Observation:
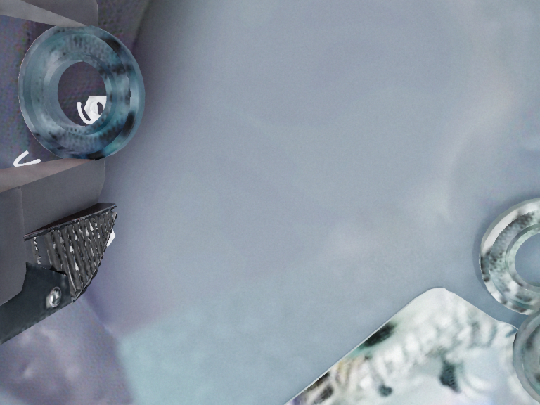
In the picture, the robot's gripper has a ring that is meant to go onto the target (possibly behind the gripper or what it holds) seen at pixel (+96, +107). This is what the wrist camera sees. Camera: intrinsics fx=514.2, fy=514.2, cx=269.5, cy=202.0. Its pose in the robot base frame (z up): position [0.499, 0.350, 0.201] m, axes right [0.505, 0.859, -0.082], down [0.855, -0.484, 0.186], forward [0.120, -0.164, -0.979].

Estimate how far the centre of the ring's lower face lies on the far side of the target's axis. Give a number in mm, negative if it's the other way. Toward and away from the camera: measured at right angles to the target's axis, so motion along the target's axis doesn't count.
2
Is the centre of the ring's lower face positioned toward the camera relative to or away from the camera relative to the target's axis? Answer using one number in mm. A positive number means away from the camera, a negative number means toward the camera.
2
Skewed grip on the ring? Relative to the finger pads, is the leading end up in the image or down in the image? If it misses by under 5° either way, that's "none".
none
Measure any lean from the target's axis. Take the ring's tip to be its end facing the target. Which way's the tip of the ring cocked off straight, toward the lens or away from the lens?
Toward
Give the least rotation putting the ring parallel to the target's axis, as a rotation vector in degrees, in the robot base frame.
[-8, 5, 0]
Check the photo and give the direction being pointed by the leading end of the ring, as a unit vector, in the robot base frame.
[0.09, 0.13, -0.99]
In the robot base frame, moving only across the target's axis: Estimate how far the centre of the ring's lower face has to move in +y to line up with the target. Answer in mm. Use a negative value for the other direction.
-1
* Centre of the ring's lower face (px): [85, 94]
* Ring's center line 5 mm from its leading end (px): [77, 93]
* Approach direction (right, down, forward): [0.08, -0.19, 0.98]
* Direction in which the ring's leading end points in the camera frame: [0.24, -0.17, 0.96]
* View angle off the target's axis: 23.0°
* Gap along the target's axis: 5 mm
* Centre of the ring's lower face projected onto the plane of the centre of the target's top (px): [91, 94]
